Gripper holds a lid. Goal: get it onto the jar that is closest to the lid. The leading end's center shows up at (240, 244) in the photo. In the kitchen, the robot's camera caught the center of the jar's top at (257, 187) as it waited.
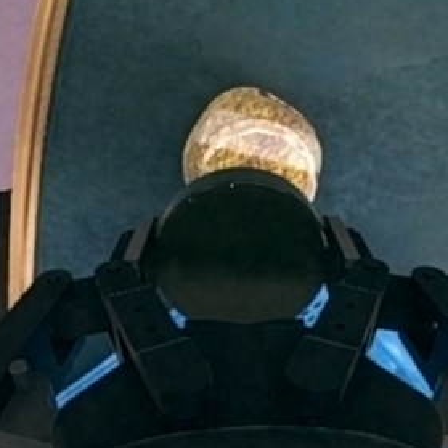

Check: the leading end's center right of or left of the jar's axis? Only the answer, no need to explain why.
Left

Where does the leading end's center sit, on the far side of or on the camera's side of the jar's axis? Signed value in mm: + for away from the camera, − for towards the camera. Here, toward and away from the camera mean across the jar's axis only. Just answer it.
7

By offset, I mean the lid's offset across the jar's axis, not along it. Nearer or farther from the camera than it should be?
farther

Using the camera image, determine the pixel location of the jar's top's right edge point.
(316, 179)

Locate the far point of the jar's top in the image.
(264, 240)

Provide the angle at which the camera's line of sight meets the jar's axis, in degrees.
20

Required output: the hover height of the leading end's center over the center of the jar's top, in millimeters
44

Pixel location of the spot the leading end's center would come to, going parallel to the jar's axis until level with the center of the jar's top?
(237, 203)

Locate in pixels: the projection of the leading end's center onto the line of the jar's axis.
(265, 224)

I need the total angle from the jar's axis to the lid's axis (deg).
1
